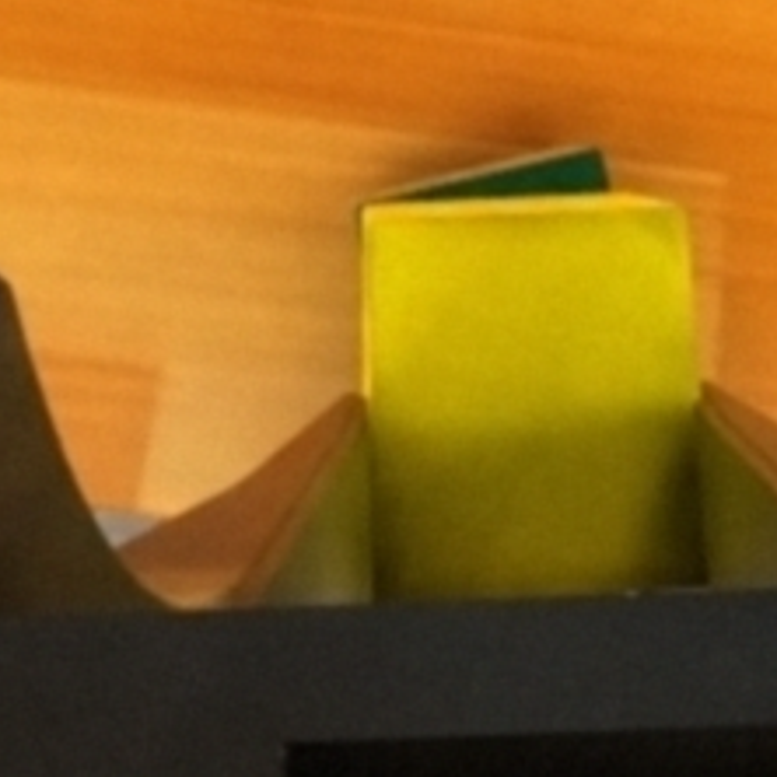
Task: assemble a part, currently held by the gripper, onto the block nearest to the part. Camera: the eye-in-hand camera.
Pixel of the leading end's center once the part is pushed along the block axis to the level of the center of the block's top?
[499, 346]

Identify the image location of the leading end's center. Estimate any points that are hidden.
[504, 353]

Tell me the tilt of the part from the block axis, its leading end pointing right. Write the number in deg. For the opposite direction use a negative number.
-0.7

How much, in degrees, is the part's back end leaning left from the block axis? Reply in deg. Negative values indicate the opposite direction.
-0.7

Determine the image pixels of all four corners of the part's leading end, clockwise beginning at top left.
[362, 205], [630, 192], [654, 510], [366, 529]

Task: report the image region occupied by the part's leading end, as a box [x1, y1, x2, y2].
[362, 192, 654, 529]

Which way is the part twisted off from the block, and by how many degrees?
Clockwise, 9.1°

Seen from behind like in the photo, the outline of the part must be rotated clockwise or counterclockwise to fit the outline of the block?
counterclockwise

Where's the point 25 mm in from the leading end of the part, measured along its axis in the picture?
[532, 392]

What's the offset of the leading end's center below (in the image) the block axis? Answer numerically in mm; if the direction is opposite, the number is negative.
3

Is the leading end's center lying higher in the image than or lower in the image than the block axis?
lower

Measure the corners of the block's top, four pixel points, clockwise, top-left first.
[353, 201], [605, 145], [668, 436], [400, 504]

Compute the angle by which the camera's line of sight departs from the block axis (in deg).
7.5°

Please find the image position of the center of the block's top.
[507, 316]

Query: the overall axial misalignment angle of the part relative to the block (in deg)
0.8°
